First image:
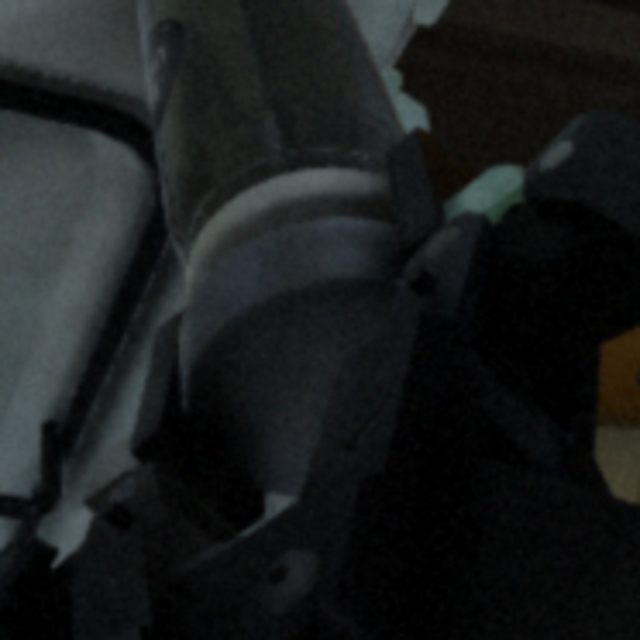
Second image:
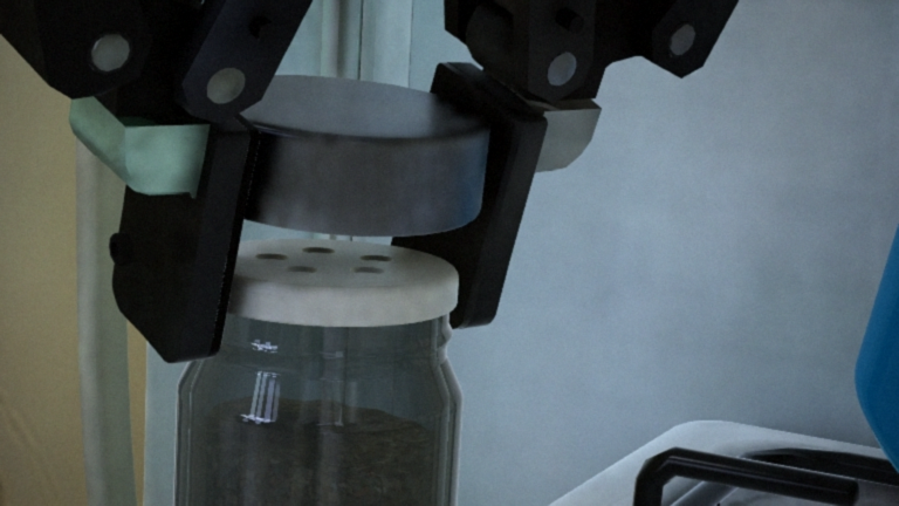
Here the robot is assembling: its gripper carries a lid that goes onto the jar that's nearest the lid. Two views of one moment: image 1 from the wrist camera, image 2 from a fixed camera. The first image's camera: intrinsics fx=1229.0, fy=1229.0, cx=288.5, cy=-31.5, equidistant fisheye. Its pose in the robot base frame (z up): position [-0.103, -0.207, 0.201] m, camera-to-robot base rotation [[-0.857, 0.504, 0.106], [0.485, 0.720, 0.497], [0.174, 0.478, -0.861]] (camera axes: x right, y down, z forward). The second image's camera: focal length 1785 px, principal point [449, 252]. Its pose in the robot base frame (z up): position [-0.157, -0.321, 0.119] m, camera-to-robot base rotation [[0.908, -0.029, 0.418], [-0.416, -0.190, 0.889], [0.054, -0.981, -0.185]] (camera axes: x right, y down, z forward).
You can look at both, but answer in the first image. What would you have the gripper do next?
Tilt the lid's tail end 3° right and 5° away from the camera, pivoting on its leading end. Shift the lid 0.5 mm right. Then guide it straight on.
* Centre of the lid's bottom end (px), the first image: [327, 334]
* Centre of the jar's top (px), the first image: [318, 289]
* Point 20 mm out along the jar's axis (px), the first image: [345, 384]
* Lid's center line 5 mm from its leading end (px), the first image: [332, 356]
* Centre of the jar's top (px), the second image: [326, 260]
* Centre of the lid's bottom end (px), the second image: [333, 197]
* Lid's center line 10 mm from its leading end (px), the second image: [339, 130]
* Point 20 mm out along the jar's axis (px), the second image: [332, 126]
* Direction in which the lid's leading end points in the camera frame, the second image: [-0.11, 0.96, 0.27]
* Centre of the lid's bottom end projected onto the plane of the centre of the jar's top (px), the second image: [330, 260]
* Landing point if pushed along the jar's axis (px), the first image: [315, 290]
